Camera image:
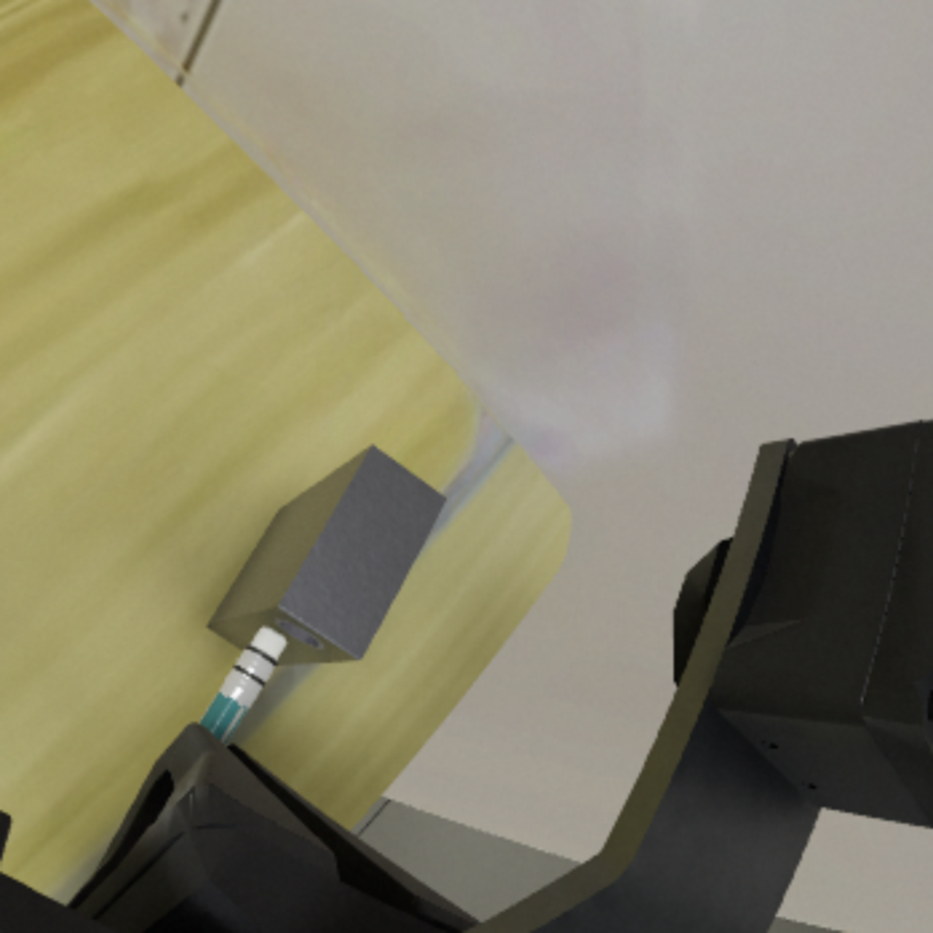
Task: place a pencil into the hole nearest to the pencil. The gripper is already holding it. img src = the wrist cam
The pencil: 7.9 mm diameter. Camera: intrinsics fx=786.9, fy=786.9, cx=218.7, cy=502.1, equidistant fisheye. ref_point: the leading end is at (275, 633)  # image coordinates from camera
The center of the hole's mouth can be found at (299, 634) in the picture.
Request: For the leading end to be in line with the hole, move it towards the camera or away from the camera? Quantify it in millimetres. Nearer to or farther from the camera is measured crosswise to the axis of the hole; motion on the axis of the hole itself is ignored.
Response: Can't tell exactly from this view: probably between 2 mm towards and 10 mm away. A closer look or another angle would help.
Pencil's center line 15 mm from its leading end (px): (238, 692)
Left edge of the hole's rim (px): (279, 622)
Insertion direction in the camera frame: [0.52, -0.80, 0.30]

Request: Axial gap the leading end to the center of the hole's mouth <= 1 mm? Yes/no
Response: No
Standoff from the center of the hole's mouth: 3 mm
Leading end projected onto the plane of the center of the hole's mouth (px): (282, 621)
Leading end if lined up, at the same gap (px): (292, 645)
